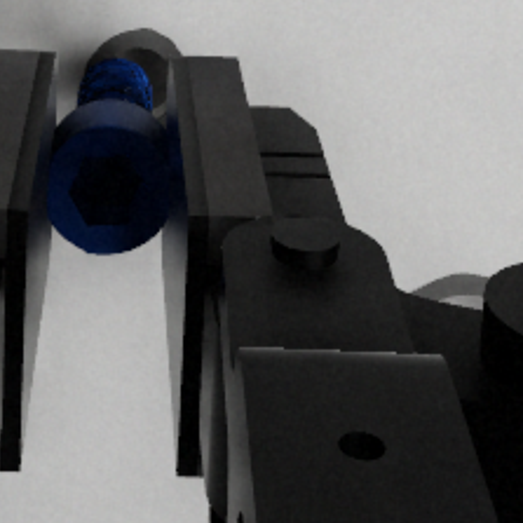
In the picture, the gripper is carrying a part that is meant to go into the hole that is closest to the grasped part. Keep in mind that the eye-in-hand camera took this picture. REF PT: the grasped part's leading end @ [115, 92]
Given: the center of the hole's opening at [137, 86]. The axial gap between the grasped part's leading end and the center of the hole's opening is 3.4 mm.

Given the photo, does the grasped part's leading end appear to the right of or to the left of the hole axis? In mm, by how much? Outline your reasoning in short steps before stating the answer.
Leading end at [115, 92], hole at [137, 86]
Gap along the axis ≈ 3.4 mm
Pushed straight in, it lands at [116, 87]
Its miss has a component of 21.8 px to the left
Scale that way ≈ 8.67 px/mm
Offset = 21.8 / 8.67 = 2.5 mm
So: 2.5 mm left

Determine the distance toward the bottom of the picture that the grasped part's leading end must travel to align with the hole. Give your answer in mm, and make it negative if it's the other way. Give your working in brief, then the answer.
Leading end at [115, 92], hole at [137, 86]
Gap along the axis ≈ 3.4 mm
Pushed straight in, it lands at [116, 87]
Its miss has a component of 1.3 px toward the bottom of the picture
Scale that way ≈ 8.84 px/mm
Offset = 1.3 / 8.84 = 0.1 mm
So: -0.1

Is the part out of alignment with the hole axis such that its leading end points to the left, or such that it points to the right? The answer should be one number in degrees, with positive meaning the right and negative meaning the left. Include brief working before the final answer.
Leading end at [115, 92]
20 mm back along its center line: [110, 159]
If it were straight, that would be at [109, 122]
The difference has a component of 0.6 px to the right
At about 9.96 px/mm, that's 0.6 / 9.96 = 0.1 mm
Its tail end leans asin(0.1 / 20) = 0° that way
So: 0

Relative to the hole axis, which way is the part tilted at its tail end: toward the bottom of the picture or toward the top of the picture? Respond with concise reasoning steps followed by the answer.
Leading end at [115, 92]
20 mm back along its center line: [110, 159]
If it were straight, that would be at [109, 122]
The difference has a component of 38.1 px toward the bottom of the picture
At about 10.2 px/mm, that's 38.1 / 10.2 = 3.7 mm
Its tail end leans asin(3.7 / 20) = 11° that way, so its leading end points toward the top of the picture
So: Down

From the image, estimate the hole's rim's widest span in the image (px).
78

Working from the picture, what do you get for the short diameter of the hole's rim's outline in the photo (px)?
75

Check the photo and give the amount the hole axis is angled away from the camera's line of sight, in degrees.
8

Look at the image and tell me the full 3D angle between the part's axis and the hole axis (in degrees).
11
